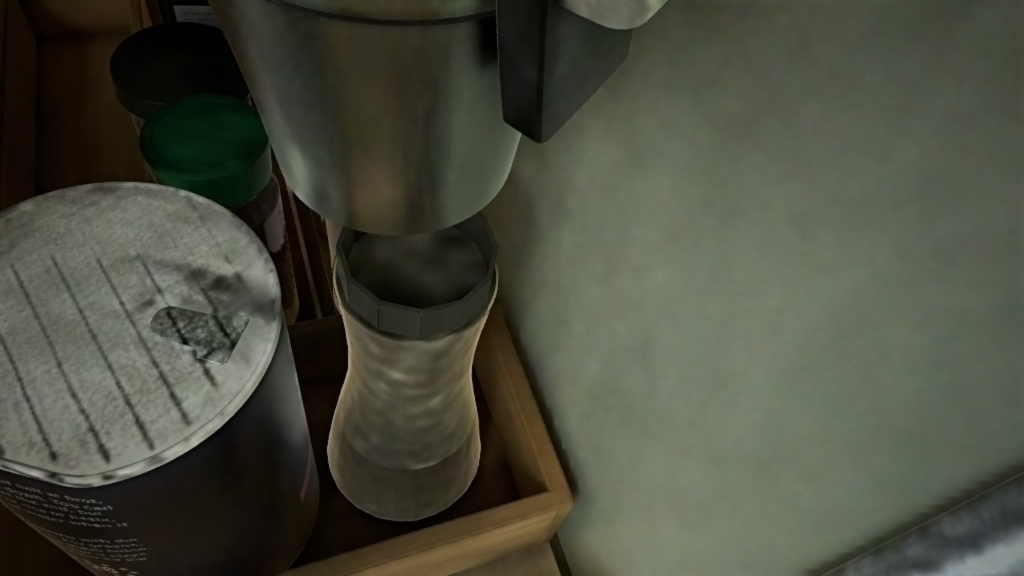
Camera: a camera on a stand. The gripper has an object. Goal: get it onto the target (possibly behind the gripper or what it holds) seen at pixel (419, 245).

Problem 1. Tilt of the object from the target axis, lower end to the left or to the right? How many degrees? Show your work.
Lower end at [397, 143]
30 mm back along its center line: [394, 18]
If it were straight, that would be at [400, 16]
The difference has a component of 6.1 px to the left
At about 5.92 px/mm, that's 6.1 / 5.92 = 1.0 mm
Its tail end leans asin(1.0 / 30) = 2° that way, so its lower end points to the right
Answer: Right, 2°
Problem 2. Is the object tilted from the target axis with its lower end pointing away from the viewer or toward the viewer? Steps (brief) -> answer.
Lower end at [397, 143]
30 mm back along its center line: [394, 18]
If it were straight, that would be at [400, 16]
The difference has a component of 3.1 px toward the viewer
At about 3.57 px/mm, that's 3.1 / 3.57 = 0.9 mm
Its tail end leans asin(0.9 / 30) = 2° that way, so its lower end points away from the viewer
Answer: Away
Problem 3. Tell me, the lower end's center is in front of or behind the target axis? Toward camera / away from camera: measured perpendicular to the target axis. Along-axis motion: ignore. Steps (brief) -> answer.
Lower end at [397, 143], target at [419, 245]
Gap along the axis ≈ 49.9 mm
Pushed straight on, it lands at [394, 282]
Its miss has a component of 38.0 px toward the viewer
Scale that way ≈ 3.01 px/mm
Offset = 38.0 / 3.01 = 12.6 mm
Answer: In front
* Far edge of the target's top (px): [421, 185]
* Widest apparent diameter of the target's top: 161 px
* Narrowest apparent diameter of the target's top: 125 px
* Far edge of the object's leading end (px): [402, 65]
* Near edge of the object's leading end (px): [391, 236]
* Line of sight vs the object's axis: 44°
